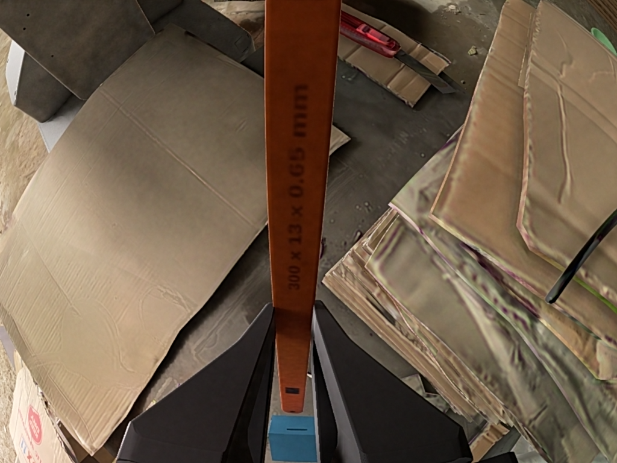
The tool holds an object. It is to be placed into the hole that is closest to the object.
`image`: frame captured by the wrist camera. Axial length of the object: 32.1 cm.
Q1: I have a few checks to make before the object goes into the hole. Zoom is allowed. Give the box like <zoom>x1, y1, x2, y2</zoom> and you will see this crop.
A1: <zoom>240, 333, 370, 463</zoom>
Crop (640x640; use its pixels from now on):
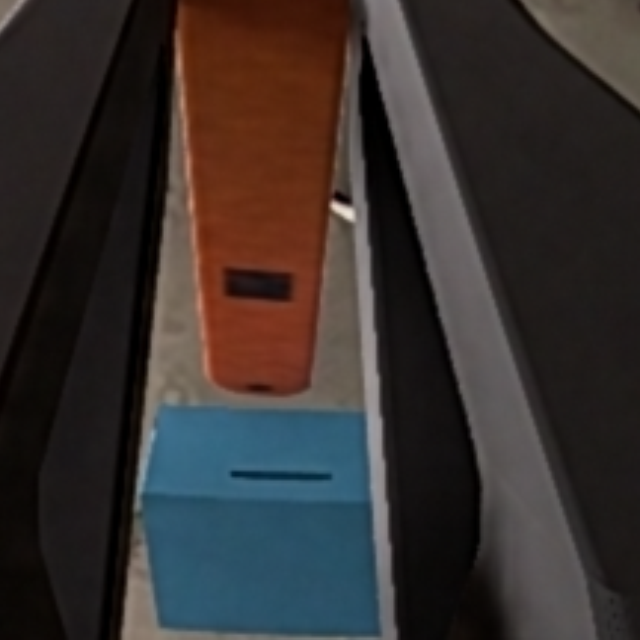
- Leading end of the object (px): (259, 394)
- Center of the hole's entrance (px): (281, 476)
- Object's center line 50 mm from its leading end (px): (259, 279)
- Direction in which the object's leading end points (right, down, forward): [-0.05, 0.77, 0.64]
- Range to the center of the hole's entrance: 24.0 cm
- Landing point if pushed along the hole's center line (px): (265, 477)
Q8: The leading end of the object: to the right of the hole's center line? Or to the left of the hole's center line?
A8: Left
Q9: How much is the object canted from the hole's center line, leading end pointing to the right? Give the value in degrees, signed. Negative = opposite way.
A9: -1.3
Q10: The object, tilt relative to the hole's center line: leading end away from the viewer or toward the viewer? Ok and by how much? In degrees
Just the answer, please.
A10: Away, 31.1°
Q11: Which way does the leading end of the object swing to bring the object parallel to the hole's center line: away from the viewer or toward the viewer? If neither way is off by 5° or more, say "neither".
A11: Toward
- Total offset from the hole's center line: 0.0025 m
